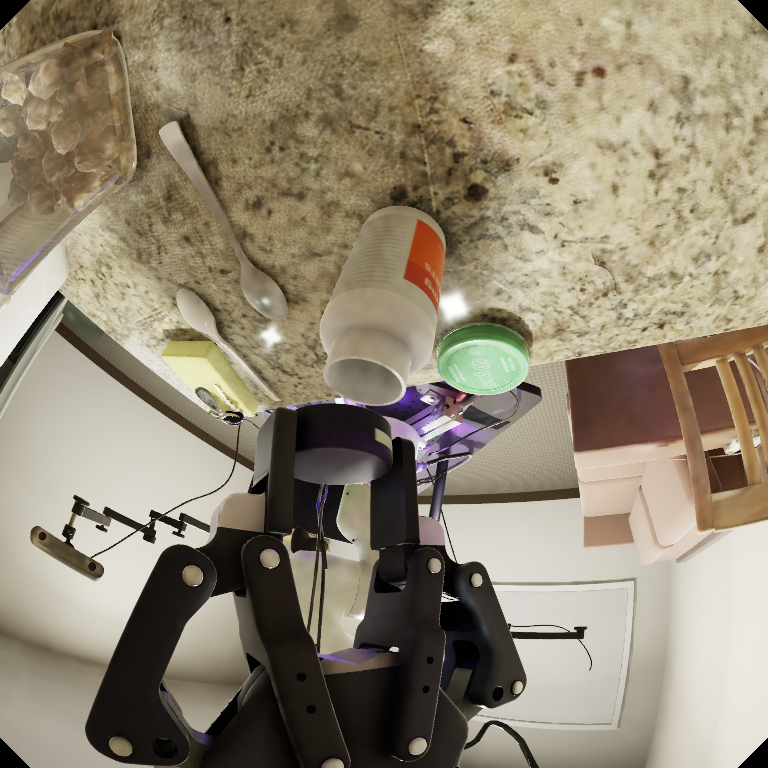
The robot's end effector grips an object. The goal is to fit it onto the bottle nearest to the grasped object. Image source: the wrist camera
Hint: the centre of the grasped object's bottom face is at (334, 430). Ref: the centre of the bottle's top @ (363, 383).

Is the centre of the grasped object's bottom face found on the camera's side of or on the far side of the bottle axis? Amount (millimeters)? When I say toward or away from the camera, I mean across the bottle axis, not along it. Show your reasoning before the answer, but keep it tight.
Leading end at (334, 430), bottle at (363, 383)
Gap along the axis ≈ 25.1 mm
Pushed straight on, it lands at (351, 373)
Its miss has a component of 5.6 px towards the camera
Scale that way ≈ 1.38 px/mm
Offset = 5.6 / 1.38 = 4.1 mm
=> 4.1 mm to the camera's side
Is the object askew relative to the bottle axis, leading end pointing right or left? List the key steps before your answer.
Leading end at (334, 430)
10 mm back along its center line: (334, 456)
If it were straight, that would be at (327, 456)
The difference has a component of 6.6 px right
At about 2.92 px/mm, that's 6.6 / 2.92 = 2.3 mm
Its back end leans asin(2.3 / 10) = 13° that way, so its leading end points left
=> left
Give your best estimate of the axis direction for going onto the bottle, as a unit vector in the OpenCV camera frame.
[0.19, -0.81, 0.55]
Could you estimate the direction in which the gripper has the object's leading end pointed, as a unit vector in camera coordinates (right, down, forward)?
[-0.04, -0.84, 0.55]
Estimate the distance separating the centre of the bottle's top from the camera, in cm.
14.4 cm
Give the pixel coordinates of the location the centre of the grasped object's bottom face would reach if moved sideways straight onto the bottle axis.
(349, 439)
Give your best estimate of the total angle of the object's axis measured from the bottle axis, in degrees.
13
